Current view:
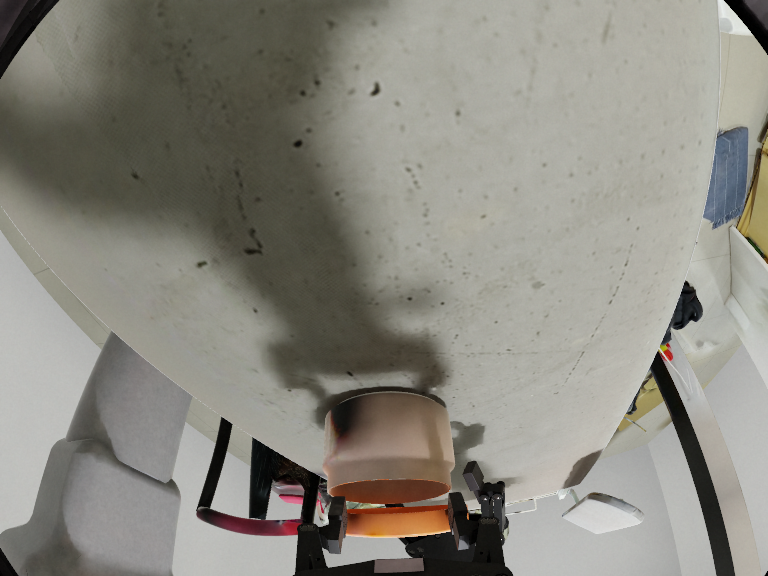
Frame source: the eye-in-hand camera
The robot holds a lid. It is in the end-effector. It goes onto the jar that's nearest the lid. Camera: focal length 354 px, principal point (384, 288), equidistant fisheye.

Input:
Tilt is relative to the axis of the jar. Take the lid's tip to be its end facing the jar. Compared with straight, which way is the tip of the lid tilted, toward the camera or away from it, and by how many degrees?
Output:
Toward the camera, 12°
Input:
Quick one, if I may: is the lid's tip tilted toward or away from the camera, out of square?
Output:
Toward
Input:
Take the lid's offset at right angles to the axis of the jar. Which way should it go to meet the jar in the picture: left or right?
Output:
Left
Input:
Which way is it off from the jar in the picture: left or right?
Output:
Right
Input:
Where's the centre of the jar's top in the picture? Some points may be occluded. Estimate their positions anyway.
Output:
(389, 493)
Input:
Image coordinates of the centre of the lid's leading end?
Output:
(398, 509)
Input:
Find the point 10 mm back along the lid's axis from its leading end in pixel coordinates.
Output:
(399, 524)
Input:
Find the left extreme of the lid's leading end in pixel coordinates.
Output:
(330, 510)
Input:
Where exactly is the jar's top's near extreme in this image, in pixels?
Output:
(388, 478)
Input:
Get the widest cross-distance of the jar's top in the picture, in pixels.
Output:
124 px
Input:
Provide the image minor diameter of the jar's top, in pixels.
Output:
25 px
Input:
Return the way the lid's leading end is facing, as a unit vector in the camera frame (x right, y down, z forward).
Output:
[-0.03, -0.84, 0.55]
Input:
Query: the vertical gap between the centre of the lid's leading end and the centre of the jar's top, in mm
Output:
12 mm
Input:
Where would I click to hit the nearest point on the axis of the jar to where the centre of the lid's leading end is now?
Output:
(390, 510)
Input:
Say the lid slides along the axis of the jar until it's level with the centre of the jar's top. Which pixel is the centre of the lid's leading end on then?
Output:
(398, 493)
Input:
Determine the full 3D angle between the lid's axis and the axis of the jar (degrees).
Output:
12 degrees
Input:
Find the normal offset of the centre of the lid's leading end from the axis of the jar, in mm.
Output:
6 mm
